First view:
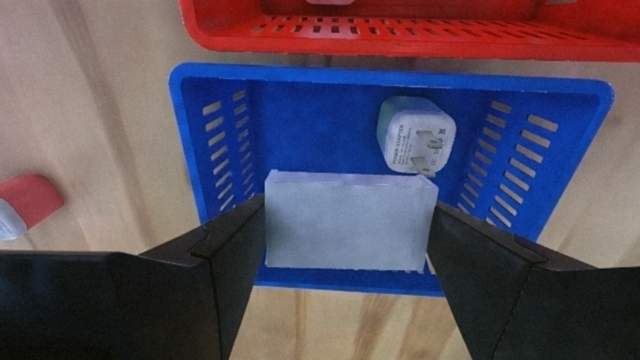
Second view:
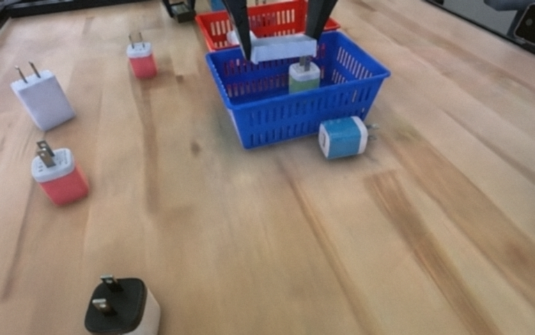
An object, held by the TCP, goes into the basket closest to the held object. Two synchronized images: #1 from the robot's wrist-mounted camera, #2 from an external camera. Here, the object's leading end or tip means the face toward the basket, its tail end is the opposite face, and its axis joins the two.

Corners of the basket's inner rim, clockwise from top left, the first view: (176, 75), (607, 93), (498, 296), (220, 279)
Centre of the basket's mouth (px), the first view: (369, 207)
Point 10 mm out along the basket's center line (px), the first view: (372, 222)
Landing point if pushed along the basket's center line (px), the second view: (280, 63)
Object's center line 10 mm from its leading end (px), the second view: (280, 45)
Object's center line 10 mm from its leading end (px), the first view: (347, 223)
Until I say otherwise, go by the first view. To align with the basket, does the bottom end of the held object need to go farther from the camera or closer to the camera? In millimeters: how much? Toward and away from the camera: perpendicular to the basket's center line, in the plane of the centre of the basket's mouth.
4.9 mm farther
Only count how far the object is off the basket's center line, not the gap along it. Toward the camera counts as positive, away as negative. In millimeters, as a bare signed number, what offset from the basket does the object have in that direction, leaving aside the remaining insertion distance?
4.9
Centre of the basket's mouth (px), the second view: (292, 62)
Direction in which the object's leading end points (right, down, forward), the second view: [0.04, 0.84, 0.54]
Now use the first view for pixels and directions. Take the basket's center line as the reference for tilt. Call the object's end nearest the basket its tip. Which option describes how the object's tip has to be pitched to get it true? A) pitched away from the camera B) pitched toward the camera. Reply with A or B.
B
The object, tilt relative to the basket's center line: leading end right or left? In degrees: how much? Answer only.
6° left
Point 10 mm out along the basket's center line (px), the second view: (292, 52)
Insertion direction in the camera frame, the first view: [0.04, -0.49, 0.87]
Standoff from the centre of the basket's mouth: 7.3 mm
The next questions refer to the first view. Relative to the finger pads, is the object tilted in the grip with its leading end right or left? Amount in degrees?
1° left
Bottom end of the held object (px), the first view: (344, 211)
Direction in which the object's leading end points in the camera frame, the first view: [-0.02, -0.32, 0.95]
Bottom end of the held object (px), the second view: (280, 56)
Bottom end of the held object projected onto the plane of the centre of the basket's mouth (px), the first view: (344, 201)
